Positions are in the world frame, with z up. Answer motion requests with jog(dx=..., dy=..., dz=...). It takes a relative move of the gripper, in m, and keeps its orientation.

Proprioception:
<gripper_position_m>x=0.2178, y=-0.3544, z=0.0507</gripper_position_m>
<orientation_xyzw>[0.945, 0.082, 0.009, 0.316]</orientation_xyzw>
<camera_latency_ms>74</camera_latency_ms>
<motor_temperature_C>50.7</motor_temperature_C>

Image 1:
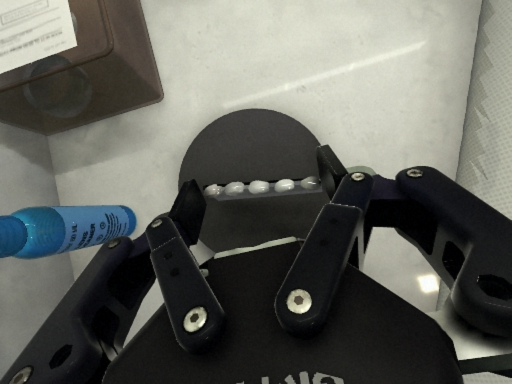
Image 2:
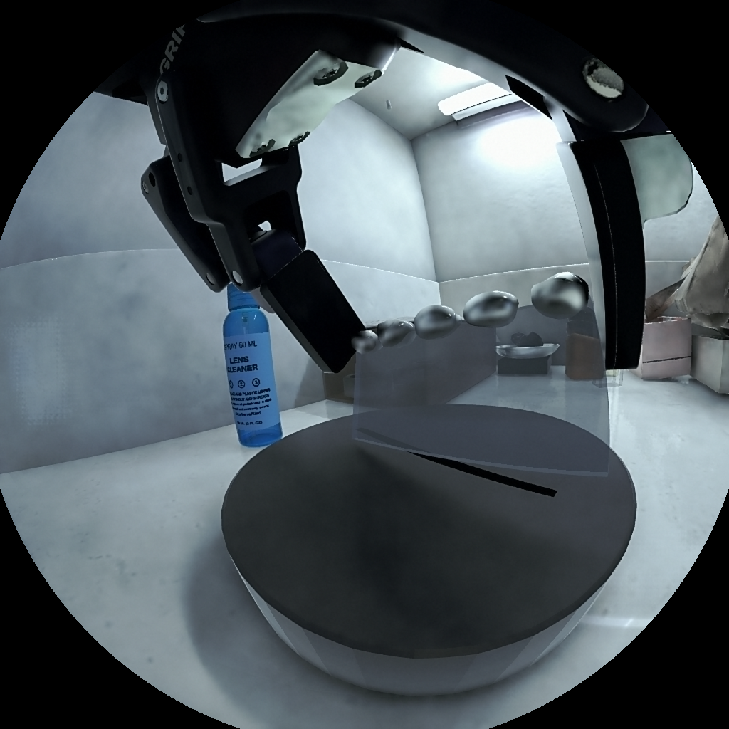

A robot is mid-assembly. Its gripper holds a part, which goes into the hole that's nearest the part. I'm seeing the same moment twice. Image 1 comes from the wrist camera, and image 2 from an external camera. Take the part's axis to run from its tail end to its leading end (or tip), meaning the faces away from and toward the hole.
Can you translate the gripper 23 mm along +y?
jog(dx=0.0000, dy=0.0230, dz=0.0000)
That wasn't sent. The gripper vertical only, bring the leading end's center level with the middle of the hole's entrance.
jog(dx=0.0000, dy=0.0000, dz=-0.0066)
